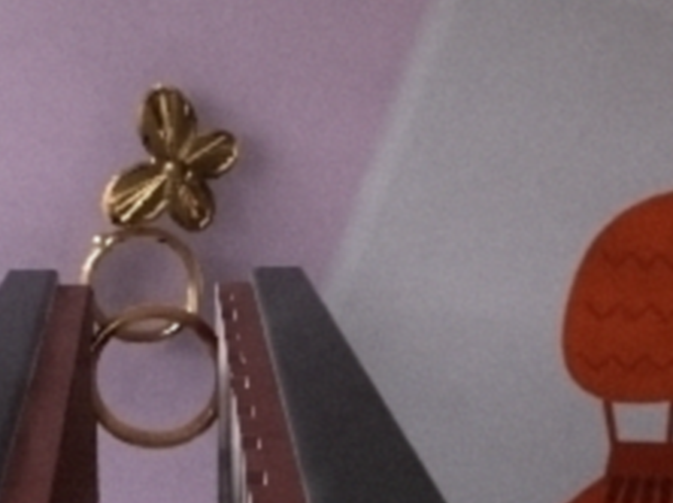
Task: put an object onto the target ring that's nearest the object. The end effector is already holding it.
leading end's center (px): [159, 369]
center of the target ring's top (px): [138, 286]
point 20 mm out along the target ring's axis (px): [132, 351]
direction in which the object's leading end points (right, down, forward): [0.03, -0.15, 0.99]
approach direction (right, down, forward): [0.04, -0.15, 0.99]
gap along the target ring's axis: 19 mm
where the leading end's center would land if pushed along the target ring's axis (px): [160, 304]
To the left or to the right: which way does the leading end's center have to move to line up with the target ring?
left
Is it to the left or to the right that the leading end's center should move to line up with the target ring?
left
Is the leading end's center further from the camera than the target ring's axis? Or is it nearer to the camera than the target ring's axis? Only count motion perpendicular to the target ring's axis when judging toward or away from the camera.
further
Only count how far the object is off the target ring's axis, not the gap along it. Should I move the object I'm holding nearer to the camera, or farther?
I should move it nearer.
